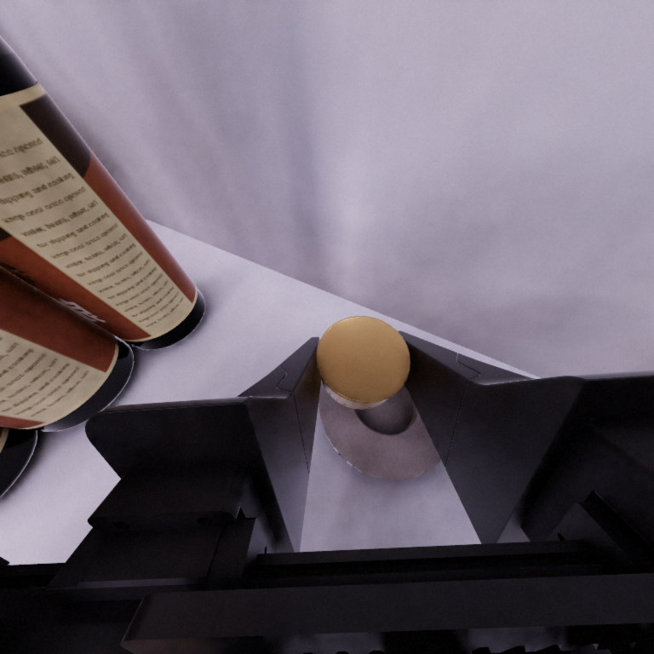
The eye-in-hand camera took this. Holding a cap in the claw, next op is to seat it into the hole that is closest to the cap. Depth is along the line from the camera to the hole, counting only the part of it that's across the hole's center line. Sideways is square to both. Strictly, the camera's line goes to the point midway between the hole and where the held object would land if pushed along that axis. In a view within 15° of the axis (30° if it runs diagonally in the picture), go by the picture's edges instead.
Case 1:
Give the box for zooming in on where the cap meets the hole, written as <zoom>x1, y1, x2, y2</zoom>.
<zoom>230, 310, 430, 510</zoom>
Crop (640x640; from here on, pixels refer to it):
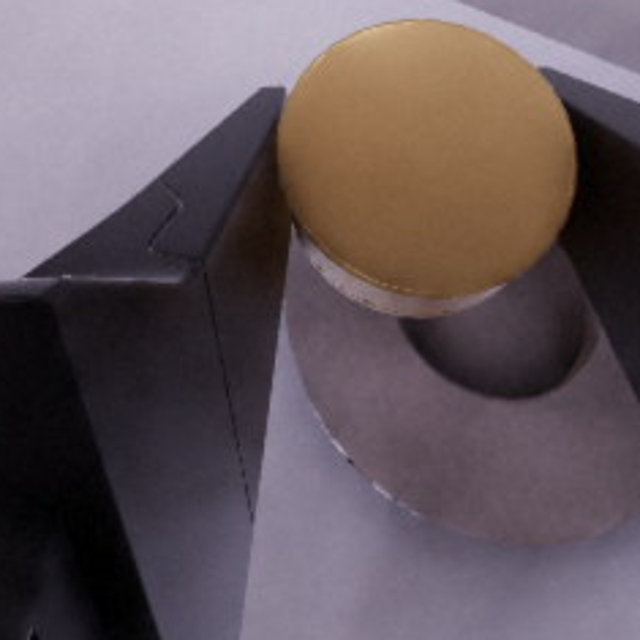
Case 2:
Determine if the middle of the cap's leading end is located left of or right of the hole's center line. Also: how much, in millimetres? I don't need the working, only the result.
19.0 mm left
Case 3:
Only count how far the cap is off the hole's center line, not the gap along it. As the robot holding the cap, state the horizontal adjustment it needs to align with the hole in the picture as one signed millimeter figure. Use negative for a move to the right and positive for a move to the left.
-19.0 mm
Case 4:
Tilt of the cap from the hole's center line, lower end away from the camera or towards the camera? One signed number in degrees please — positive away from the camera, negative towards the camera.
+5.7
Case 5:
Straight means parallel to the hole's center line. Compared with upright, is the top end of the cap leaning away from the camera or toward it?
toward
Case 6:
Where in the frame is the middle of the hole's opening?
(494, 283)
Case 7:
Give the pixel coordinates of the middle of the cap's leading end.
(410, 191)
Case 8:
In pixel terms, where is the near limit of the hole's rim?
(449, 384)
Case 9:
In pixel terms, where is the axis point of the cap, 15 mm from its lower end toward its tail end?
(418, 162)
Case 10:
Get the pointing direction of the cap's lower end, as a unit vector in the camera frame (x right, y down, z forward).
[0.06, 0.45, 0.89]
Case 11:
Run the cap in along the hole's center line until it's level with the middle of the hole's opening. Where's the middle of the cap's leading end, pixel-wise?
(396, 247)
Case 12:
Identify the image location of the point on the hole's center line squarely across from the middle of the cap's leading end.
(533, 234)
